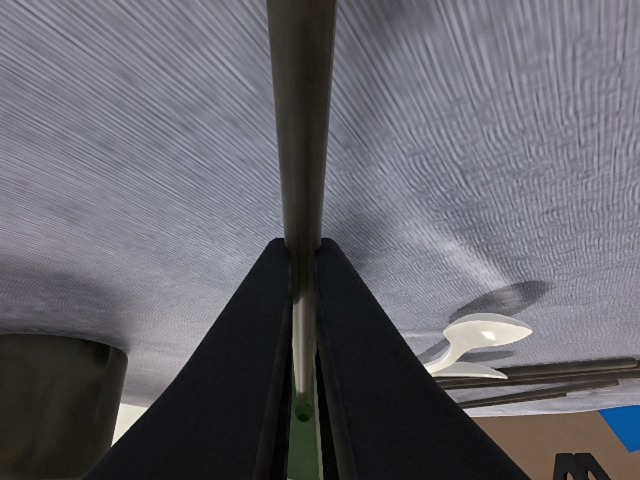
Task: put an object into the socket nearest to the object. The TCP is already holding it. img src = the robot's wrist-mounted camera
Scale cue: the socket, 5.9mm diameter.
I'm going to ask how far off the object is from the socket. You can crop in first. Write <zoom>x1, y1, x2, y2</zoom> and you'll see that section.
<zoom>260, 360, 360, 460</zoom>
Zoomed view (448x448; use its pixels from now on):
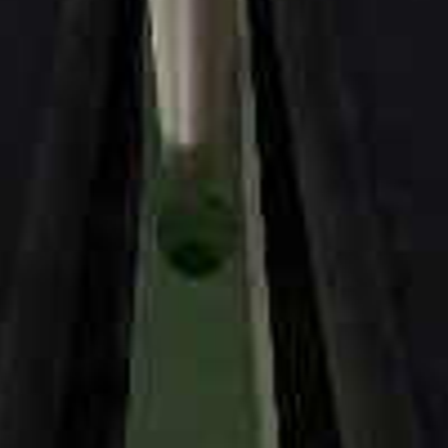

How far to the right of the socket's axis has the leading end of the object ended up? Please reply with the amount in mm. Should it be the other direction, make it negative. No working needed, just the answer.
0

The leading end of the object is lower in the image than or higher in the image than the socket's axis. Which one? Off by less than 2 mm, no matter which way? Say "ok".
Higher

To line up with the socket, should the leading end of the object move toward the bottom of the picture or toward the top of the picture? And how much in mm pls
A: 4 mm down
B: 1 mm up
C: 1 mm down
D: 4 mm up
A

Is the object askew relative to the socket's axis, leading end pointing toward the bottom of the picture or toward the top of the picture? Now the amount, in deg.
Down, 6°

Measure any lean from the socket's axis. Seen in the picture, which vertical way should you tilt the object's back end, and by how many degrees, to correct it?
Down, 6°
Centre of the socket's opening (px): (196, 232)
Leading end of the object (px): (193, 166)
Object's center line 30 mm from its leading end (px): (193, 38)
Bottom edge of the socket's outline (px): (195, 277)
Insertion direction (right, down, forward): [-0.05, 0.50, 0.86]
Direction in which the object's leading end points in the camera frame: [-0.03, 0.59, 0.81]
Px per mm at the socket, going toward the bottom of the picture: 14.6
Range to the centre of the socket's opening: 14.1 cm
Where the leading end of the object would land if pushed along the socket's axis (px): (193, 171)
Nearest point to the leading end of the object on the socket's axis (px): (197, 228)
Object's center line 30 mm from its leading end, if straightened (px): (200, 92)
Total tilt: 6°
